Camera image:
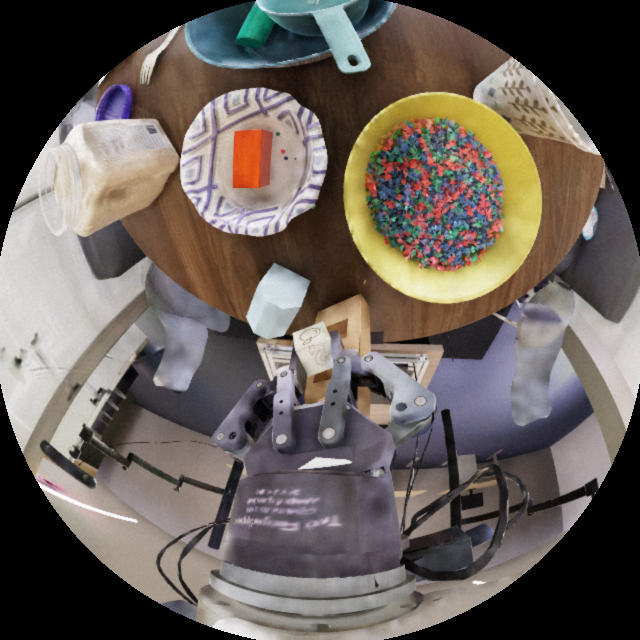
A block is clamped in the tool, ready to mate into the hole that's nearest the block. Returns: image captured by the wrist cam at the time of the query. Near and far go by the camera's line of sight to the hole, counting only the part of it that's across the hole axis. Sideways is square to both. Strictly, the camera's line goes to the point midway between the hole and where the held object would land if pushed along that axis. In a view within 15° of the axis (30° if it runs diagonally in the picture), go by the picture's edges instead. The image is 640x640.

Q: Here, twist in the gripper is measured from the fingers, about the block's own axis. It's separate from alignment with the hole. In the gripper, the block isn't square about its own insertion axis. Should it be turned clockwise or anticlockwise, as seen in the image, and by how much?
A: clockwise, 11°

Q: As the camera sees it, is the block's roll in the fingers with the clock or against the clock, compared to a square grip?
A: against the clock

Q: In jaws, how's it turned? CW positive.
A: -11°

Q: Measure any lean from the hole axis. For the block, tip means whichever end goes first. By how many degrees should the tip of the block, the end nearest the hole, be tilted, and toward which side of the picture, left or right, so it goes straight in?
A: 15° to the right

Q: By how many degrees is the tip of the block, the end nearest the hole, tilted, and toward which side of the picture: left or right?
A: 15° to the left

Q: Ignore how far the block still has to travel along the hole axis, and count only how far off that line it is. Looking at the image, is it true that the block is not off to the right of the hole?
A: Yes

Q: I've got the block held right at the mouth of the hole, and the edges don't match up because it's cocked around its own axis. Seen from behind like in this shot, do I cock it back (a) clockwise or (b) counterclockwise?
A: a
